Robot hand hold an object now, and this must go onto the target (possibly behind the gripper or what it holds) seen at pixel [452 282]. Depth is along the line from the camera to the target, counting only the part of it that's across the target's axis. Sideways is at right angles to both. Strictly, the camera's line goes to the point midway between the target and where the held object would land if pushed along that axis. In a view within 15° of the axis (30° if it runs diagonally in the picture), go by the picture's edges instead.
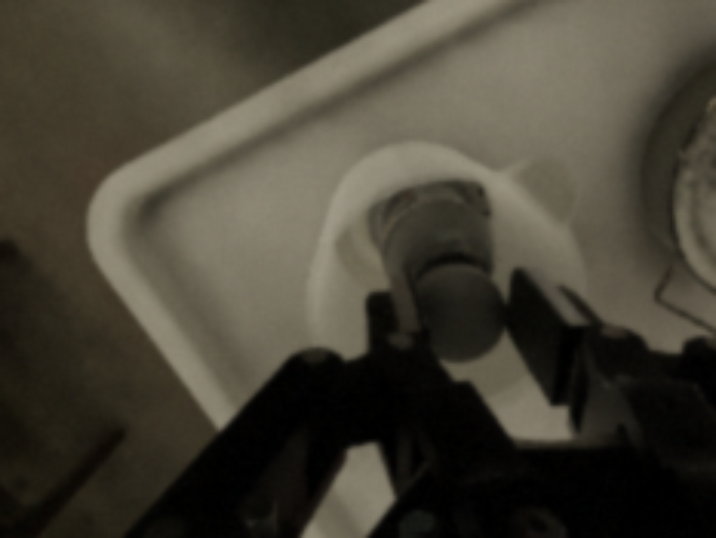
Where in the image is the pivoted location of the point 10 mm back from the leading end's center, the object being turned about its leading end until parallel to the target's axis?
[460, 327]
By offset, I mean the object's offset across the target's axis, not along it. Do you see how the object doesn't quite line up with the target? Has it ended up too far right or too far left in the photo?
It's ended up too far left.
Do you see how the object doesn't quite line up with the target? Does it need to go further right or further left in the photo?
It needs to go further right.
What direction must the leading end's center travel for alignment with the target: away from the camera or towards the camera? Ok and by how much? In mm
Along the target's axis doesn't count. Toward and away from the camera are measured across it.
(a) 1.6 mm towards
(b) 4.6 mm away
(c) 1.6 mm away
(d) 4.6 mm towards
d
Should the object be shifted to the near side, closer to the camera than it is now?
Yes
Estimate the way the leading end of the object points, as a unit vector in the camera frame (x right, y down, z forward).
[0.02, -0.18, 0.98]
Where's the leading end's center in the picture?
[453, 311]
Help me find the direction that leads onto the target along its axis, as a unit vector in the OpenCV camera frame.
[0.01, -0.41, 0.91]
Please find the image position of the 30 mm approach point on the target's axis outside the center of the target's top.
[474, 328]
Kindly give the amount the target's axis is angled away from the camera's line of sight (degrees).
26.7
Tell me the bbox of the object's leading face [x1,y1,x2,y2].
[404, 263, 503, 358]
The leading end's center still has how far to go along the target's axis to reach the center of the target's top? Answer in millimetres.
9.2 mm
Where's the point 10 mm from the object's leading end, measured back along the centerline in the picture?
[461, 319]
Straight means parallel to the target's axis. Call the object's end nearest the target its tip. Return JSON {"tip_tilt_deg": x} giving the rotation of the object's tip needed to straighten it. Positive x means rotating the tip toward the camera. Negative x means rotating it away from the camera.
{"tip_tilt_deg": 12.6}
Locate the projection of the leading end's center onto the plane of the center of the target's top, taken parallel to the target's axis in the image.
[448, 298]
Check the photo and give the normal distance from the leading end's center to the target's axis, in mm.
5.7
